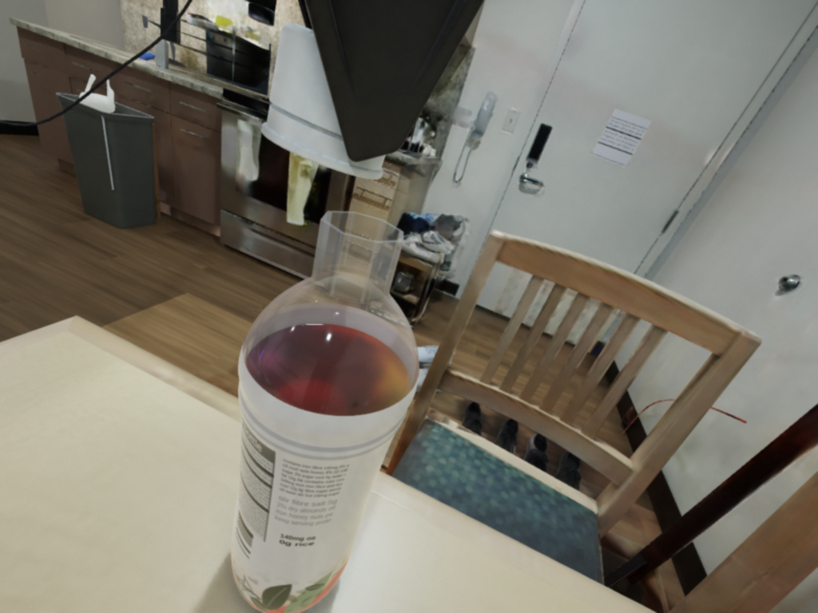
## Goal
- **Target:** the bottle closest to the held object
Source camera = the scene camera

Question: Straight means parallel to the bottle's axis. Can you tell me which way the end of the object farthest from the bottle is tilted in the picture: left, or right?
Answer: Right

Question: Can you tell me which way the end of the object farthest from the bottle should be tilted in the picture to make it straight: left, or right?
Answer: Left

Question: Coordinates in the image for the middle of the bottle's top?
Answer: (365, 225)

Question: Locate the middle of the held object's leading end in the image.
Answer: (324, 155)

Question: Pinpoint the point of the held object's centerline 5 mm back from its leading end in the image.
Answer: (330, 135)

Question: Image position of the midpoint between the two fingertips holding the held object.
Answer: (366, 142)

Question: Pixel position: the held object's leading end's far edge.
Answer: (330, 148)

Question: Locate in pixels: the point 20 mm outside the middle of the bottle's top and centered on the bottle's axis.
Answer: (381, 155)

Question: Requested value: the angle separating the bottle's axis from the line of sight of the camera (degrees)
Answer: 73°

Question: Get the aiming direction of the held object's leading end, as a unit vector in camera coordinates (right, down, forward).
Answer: [-0.37, 0.81, 0.44]

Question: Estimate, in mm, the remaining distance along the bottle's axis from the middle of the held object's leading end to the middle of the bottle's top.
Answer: 16.0 mm

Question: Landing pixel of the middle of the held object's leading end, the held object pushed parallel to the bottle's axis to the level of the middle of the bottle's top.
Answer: (315, 212)
